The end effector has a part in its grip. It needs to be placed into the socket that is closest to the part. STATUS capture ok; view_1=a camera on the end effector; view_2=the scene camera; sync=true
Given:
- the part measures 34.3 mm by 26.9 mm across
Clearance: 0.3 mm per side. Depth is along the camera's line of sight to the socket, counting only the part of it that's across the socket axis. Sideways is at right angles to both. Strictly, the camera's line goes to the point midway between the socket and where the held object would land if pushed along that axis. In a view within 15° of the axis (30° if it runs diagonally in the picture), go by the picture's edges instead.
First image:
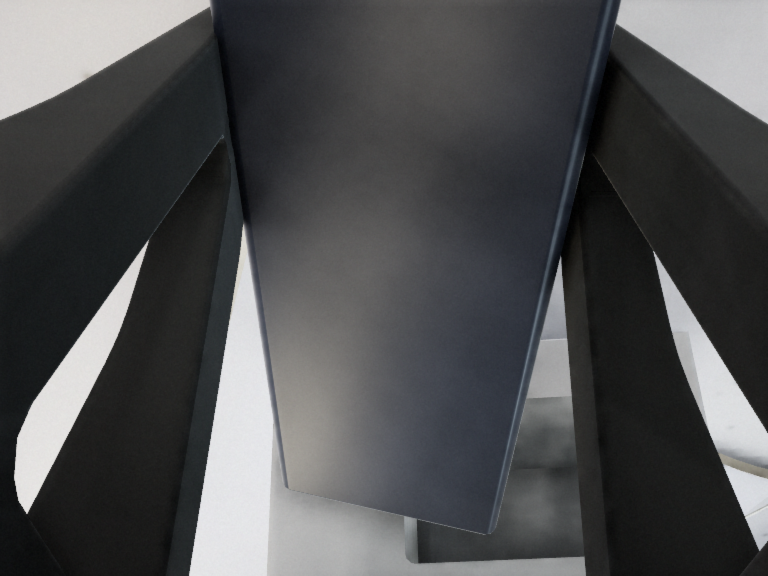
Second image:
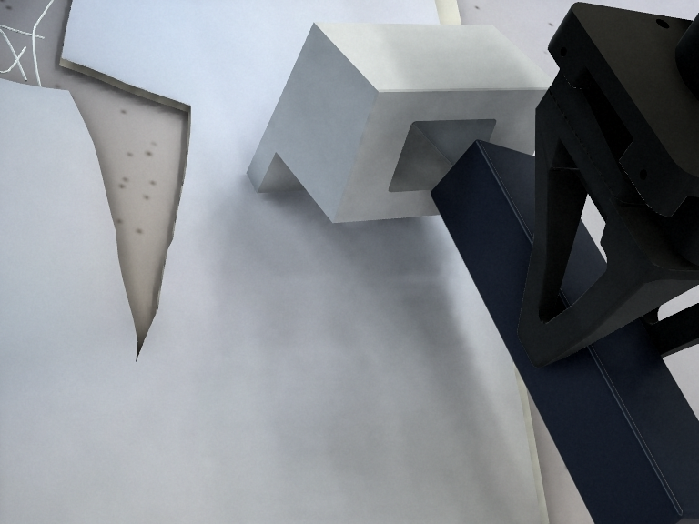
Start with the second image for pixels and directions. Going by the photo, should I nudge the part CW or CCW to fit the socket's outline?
Nudge it 14° CCW.
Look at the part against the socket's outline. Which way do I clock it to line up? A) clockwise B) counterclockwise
B
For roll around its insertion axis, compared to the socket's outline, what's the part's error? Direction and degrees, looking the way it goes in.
Clockwise 14°
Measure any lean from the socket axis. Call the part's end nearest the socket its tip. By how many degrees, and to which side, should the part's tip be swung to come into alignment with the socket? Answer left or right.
12 degrees, left
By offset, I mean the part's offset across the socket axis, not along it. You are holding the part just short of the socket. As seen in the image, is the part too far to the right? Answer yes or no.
Yes
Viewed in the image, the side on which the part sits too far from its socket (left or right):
Right
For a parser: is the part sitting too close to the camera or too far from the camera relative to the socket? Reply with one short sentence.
It is too far from the camera.
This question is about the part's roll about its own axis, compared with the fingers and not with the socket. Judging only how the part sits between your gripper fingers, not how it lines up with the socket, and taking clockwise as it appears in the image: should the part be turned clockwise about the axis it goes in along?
No
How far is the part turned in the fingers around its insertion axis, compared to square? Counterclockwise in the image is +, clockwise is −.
-11°
